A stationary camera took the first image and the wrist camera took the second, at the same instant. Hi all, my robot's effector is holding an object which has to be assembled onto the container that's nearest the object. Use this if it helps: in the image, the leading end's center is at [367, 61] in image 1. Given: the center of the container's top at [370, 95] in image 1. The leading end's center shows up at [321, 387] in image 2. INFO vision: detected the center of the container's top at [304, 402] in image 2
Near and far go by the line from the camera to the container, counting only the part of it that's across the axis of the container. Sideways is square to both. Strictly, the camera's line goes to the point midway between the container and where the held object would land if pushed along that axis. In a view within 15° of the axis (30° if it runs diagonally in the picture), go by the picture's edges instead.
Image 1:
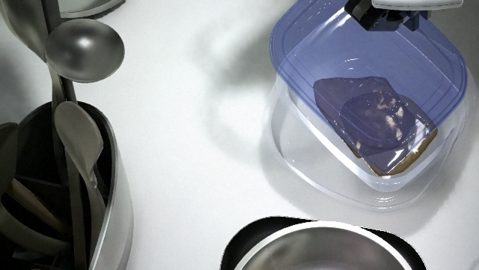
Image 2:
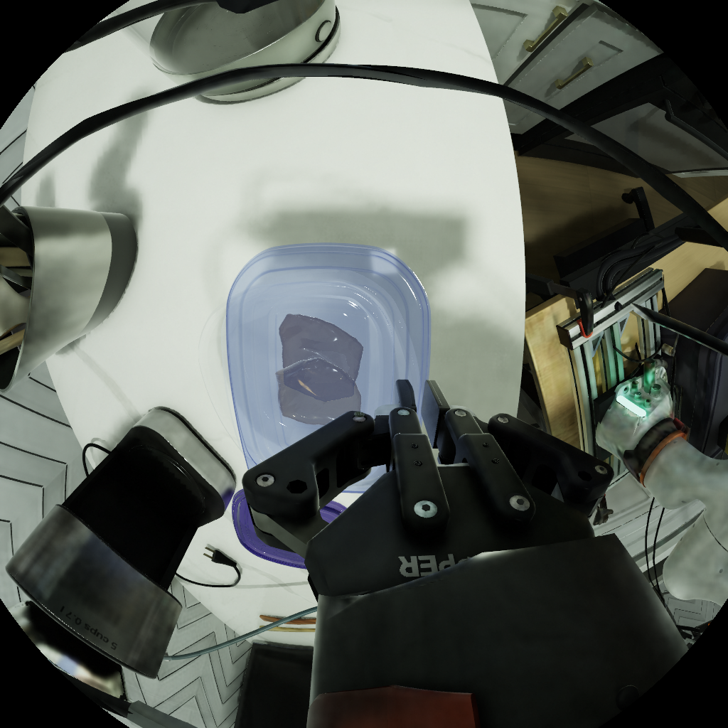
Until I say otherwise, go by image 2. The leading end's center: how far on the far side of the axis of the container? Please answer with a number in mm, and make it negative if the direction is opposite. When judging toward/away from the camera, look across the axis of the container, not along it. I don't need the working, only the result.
-23.1

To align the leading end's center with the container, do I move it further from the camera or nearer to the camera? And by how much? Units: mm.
further, 23.1 mm

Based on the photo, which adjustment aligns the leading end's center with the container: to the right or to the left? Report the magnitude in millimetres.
left, 7.0 mm

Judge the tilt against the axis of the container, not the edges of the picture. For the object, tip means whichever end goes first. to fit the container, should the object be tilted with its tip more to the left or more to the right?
left

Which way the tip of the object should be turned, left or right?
It should be turned to the left.

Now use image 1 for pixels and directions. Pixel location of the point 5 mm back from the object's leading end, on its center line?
[366, 59]

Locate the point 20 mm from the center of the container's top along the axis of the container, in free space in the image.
[370, 86]

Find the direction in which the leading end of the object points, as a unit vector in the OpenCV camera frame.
[0.15, 0.32, 0.94]

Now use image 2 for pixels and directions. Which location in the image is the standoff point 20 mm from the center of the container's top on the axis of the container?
[297, 417]

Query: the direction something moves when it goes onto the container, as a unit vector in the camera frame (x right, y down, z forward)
[0.01, -0.36, 0.93]

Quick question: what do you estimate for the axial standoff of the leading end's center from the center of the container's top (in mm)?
15.6 mm

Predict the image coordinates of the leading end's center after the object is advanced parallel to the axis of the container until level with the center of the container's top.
[325, 376]

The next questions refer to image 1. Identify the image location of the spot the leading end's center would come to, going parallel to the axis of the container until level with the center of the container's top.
[367, 69]

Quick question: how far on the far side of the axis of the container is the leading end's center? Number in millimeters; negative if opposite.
24.0

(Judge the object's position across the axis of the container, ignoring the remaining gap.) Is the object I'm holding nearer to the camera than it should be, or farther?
It's farther than it should be.
